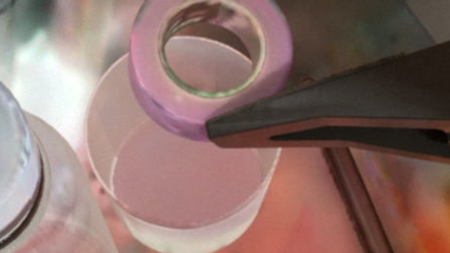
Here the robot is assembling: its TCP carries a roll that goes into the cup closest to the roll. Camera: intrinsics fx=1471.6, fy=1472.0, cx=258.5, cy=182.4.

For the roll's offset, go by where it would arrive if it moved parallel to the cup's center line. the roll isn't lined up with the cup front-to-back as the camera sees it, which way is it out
back, away from the camera
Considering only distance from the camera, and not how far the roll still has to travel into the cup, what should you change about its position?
Move it closer to the camera
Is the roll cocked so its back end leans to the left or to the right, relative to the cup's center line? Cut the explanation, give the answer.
Right
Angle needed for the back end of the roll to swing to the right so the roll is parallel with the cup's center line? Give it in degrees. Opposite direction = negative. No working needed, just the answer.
-5.6
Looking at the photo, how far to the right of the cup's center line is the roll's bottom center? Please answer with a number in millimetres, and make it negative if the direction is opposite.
6.8
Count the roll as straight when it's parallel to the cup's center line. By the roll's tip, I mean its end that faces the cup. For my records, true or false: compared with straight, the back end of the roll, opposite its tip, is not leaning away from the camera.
True
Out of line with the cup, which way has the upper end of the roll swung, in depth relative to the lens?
Toward the lens
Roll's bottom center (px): [206, 66]
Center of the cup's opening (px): [183, 128]
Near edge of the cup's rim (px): [187, 222]
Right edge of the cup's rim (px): [280, 124]
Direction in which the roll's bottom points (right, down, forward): [-0.13, 0.24, 0.96]
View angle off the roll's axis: 19.3°
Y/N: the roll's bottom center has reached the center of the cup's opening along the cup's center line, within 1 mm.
No
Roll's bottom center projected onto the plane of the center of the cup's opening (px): [206, 80]
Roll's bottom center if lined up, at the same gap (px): [183, 116]
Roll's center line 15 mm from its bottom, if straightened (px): [205, 46]
